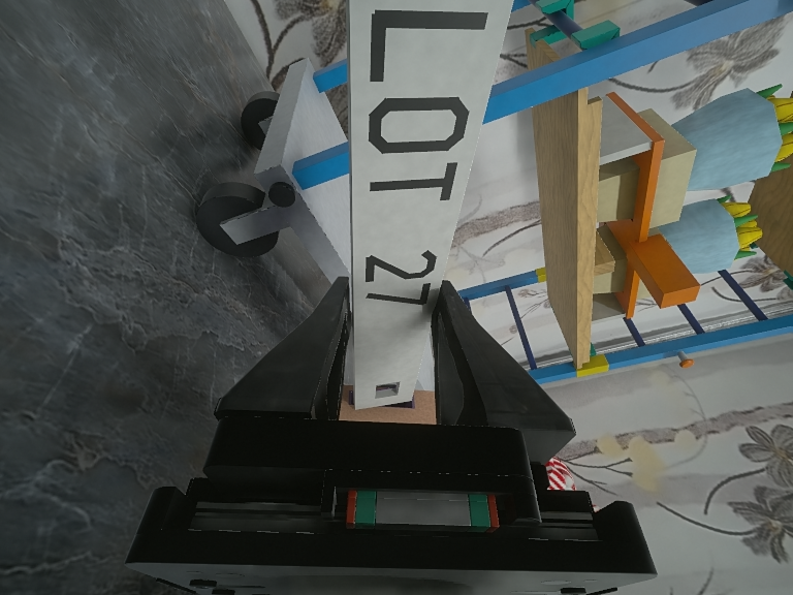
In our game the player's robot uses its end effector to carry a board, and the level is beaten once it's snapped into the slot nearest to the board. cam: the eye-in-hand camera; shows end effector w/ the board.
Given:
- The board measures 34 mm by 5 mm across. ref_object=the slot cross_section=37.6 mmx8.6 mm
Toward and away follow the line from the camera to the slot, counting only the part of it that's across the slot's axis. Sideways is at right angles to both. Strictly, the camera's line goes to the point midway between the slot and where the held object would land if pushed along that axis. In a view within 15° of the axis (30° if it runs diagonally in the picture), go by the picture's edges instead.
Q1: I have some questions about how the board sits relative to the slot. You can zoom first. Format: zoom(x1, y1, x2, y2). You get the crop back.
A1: zoom(260, 260, 470, 470)
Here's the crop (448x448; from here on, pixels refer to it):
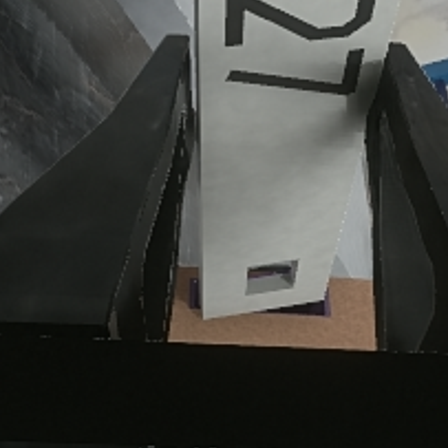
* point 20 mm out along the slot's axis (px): (277, 262)
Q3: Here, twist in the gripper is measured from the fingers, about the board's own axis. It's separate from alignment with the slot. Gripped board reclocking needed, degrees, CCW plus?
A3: -12.3°
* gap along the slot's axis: 3.5 mm
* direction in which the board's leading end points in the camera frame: [-0.08, 0.62, 0.78]
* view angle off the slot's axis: 29.9°
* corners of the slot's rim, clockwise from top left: (194, 279), (323, 288), (325, 315), (194, 307)
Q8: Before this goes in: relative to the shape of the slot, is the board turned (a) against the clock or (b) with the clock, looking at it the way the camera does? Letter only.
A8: a
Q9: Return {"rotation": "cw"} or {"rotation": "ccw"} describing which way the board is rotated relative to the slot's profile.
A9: {"rotation": "ccw"}
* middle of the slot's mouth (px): (260, 297)
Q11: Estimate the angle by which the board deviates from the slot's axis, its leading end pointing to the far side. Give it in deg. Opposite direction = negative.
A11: 7.1
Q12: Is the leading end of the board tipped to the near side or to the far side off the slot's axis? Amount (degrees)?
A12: 7.1° to the far side
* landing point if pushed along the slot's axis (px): (259, 307)
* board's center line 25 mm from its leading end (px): (267, 260)
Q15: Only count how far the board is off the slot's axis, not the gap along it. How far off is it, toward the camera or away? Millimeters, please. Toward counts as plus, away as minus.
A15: +2.9 mm
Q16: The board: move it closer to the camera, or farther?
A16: Farther
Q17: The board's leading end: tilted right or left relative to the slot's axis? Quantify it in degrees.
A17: 7.7° right
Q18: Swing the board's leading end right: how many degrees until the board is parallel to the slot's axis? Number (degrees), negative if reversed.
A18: -7.7
